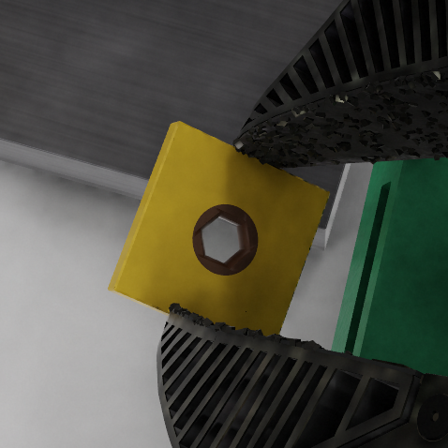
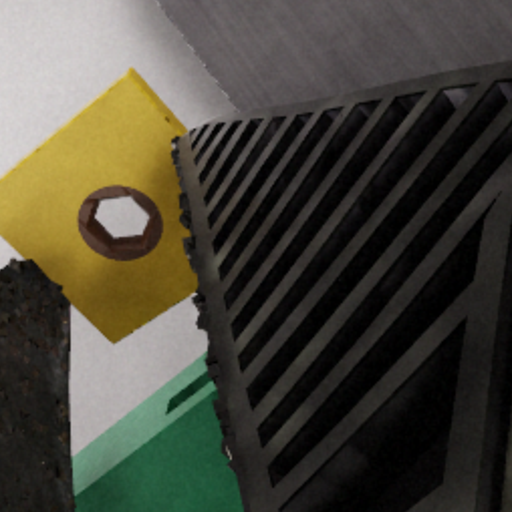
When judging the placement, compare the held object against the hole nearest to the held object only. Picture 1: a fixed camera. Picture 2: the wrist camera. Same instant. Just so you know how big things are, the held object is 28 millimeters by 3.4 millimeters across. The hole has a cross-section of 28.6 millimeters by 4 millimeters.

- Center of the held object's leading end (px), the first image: [297, 274]
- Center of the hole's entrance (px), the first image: [367, 269]
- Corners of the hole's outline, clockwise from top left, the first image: [381, 185], [391, 180], [352, 356], [342, 359]
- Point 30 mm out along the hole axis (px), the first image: [185, 211]
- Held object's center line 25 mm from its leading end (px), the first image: [159, 212]
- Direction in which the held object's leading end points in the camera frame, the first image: [0.88, 0.39, 0.28]
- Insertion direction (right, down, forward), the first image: [0.95, 0.29, 0.14]
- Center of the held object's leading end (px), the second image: [190, 289]
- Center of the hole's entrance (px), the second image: [247, 345]
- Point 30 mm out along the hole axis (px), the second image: [82, 176]
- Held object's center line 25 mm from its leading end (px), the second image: [63, 156]
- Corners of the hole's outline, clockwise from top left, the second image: [169, 399], [334, 271], [337, 284], [165, 416]
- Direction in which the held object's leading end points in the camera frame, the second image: [0.65, 0.69, 0.31]
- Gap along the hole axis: 8.8 mm
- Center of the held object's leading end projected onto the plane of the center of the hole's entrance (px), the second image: [235, 335]
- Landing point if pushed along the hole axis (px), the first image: [348, 290]

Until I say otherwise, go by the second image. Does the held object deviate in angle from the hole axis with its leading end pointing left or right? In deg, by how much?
Left, 1°

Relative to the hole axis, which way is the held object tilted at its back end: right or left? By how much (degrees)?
Right, 1°

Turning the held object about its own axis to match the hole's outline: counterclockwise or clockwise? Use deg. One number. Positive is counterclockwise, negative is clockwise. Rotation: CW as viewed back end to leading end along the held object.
6

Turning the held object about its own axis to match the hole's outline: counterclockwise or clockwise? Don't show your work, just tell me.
Counterclockwise

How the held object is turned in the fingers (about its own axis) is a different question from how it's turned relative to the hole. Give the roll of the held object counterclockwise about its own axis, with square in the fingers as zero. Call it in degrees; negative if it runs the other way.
-1

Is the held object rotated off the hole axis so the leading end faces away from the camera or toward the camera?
Away

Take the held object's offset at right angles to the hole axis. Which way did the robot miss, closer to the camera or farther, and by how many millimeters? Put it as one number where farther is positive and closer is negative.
+6.8 mm

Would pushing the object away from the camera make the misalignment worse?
Yes
